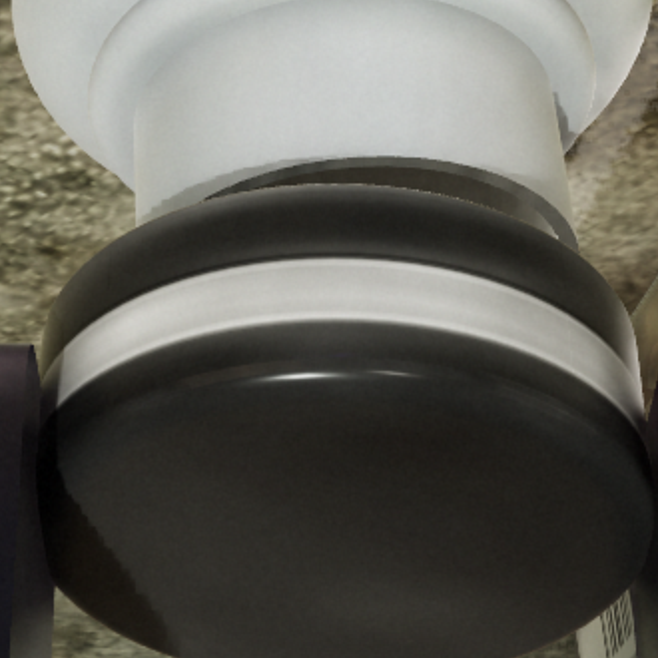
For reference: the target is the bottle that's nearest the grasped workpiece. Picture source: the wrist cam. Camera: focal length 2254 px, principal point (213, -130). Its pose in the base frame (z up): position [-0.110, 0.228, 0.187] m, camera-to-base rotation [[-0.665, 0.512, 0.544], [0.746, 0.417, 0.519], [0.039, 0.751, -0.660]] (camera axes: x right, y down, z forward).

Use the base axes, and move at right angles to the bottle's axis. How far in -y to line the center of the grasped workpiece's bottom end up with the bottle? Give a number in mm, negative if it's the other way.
-4.2
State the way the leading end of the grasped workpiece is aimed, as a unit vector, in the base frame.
[0.00, 0.09, -1.00]
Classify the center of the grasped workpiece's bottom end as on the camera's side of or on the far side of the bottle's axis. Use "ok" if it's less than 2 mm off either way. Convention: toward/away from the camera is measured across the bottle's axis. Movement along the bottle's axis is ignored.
camera's side
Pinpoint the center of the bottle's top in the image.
(357, 281)
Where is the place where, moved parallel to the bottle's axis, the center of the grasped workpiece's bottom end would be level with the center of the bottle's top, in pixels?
(328, 253)
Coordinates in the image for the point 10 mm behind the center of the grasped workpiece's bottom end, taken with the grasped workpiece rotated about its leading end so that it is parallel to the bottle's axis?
(348, 495)
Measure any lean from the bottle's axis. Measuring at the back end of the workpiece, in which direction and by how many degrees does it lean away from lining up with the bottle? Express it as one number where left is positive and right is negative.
+4°
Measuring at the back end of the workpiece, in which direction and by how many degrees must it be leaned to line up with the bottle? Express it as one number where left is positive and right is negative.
-4°
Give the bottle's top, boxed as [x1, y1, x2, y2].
[138, 158, 580, 388]
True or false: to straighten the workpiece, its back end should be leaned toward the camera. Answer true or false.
false
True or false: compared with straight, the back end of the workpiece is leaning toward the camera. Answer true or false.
true
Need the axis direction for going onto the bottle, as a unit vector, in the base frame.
[0.00, 0.00, -1.00]
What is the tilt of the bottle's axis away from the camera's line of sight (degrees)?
59
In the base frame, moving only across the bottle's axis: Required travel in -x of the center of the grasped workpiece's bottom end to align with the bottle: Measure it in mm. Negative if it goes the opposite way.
-1.4
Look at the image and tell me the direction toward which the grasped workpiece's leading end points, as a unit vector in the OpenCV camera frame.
[0.03, -0.71, 0.70]
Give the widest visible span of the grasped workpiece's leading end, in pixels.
592
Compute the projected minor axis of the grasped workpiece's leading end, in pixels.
326
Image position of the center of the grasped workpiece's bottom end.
(336, 357)
